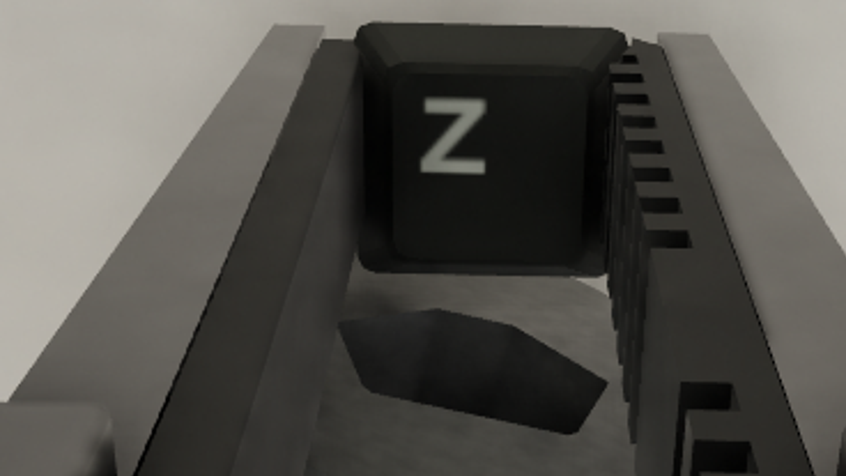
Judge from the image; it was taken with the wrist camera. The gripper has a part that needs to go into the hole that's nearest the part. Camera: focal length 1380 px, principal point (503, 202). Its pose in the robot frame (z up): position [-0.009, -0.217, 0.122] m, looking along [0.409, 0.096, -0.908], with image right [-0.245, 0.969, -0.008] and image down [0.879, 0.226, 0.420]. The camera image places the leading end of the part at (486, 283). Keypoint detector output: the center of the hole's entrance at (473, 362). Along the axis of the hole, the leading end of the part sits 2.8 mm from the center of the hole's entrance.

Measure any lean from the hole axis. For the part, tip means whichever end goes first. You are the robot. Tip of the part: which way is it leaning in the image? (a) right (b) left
a

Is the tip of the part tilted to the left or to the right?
The tip is tilted to the right.

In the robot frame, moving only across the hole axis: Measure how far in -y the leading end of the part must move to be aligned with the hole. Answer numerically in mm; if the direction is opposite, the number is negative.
0.1

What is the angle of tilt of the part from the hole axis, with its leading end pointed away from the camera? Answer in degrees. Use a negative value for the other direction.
-1

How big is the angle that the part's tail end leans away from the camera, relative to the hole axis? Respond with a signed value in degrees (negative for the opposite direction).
1

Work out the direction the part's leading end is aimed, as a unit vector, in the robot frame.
[0.97, 0.22, 0.04]

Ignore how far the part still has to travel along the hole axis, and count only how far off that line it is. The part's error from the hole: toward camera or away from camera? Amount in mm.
Away from camera, 6.3 mm.

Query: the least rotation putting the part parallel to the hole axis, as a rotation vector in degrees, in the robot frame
[0, 2, -13]

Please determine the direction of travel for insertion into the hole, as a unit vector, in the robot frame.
[1.00, 0.00, 0.00]

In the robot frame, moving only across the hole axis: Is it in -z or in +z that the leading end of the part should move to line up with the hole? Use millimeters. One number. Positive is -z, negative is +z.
-6.3

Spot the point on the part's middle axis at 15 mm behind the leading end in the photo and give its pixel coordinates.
(490, 81)

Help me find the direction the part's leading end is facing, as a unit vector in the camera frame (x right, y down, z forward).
[-0.02, 0.92, 0.39]

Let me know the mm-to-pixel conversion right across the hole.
14.8

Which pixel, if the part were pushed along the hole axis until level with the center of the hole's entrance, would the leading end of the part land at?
(476, 316)

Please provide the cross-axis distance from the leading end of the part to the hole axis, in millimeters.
6.3 mm
